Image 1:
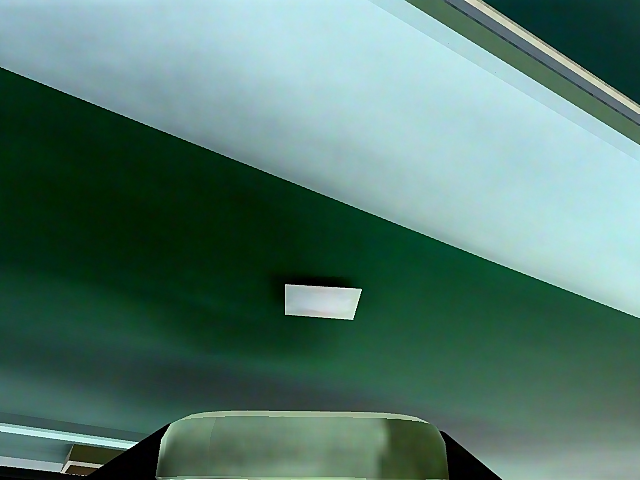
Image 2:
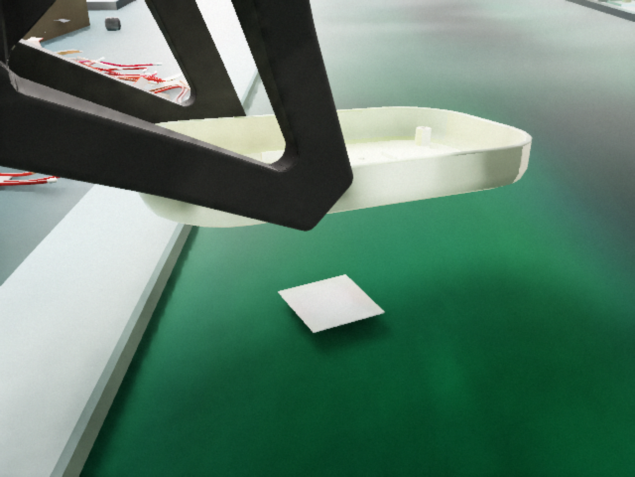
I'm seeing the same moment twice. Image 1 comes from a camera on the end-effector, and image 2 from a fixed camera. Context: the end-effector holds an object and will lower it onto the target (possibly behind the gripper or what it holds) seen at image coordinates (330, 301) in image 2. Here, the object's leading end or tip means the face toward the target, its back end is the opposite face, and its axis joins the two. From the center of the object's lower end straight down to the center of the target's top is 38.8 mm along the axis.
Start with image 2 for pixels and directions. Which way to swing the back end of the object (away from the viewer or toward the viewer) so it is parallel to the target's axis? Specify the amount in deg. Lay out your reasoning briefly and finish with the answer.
Leading end at [331, 176]
10 mm back along its center line: [333, 137]
If it were straight, that would be at [331, 138]
The difference has a component of 1.2 px away from the viewer
At about 1.28 px/mm, that's 1.2 / 1.28 = 0.9 mm
Its back end leans asin(0.9 / 10) = 5° that way, so its leading end points toward the viewer
Answer: Toward, 5 degrees
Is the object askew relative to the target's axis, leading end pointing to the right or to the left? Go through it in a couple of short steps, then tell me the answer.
Leading end at [331, 176]
10 mm back along its center line: [333, 137]
If it were straight, that would be at [331, 138]
The difference has a component of 1.2 px to the right
At about 4.06 px/mm, that's 1.2 / 4.06 = 0.3 mm
Its back end leans asin(0.3 / 10) = 2° that way, so its leading end points to the left
Answer: Left
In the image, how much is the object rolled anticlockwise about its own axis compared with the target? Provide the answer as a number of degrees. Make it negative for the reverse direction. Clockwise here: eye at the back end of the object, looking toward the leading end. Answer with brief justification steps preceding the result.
Across its leading end, its midline runs from [138, 199] to [480, 158]
Matched to the target, that would run from [138, 199] to [479, 158]
So it's rolled about 0°
Answer: 0
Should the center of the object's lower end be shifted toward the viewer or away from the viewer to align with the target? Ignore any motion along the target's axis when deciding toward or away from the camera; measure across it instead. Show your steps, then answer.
Image 2: leading end at [331, 176], target at [330, 301]
Image 1: leading end at [304, 436], target at [320, 303]
Let g be the gap along the axis, d the offset away from image 2's camera, and s the offset to the right in image 2
s ≈ 0.5 mm
In image 2 it looks 31.4 mm out along the axis: 0.83 g + 0.56 d = 31.4
In image 1 it looks -1.5 mm across the axis (right is positive): 0.89 d - 0.45 s = -1.5
Solving: g = 38.8 mm, d = -1.4 mm
Answer: Away
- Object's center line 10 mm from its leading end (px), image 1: [303, 478]
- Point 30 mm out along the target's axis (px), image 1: [312, 403]
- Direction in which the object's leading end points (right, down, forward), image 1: [0.01, -0.88, 0.47]
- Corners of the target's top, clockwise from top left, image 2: [278, 291], [345, 273], [385, 311], [312, 333]
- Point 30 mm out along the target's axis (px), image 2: [330, 205]
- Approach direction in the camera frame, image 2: [0.01, 0.89, 0.46]
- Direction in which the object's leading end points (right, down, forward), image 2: [-0.02, 0.92, 0.38]
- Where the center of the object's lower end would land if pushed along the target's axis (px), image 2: [331, 304]
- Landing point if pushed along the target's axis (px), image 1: [315, 302]
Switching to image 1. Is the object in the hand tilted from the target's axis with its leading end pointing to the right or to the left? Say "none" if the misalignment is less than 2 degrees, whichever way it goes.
Left
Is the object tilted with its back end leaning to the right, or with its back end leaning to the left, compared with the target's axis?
Right
